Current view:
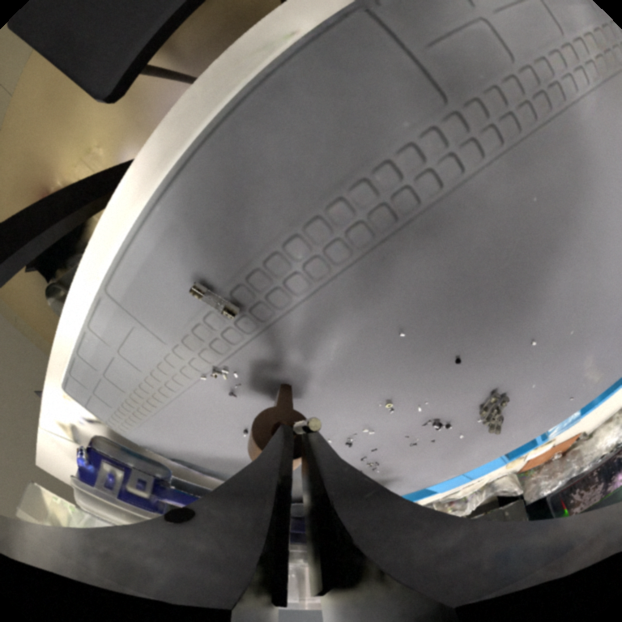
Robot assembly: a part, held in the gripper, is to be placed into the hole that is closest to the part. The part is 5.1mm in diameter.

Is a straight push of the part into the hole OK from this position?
No. Tilt the part's back end 15° left and 19° to the far side, pivoting on its leading end. Shift the part 3 mm left and 3 mm to the far side. Then slide it straight in.

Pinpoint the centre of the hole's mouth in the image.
[283, 432]

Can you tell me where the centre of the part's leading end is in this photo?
[294, 428]

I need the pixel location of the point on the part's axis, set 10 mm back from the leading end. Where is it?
[304, 426]

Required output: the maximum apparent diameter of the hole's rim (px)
25

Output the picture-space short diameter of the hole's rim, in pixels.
21

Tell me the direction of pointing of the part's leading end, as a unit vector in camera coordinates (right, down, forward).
[-0.39, 0.44, 0.81]

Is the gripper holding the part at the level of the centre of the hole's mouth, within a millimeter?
No

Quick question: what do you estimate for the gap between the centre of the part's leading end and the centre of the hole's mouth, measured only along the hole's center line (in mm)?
11

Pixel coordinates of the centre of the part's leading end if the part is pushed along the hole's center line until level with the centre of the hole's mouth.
[288, 441]

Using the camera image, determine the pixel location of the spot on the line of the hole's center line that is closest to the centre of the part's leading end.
[289, 419]

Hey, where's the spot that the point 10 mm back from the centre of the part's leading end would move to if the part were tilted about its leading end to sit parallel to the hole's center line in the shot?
[301, 416]
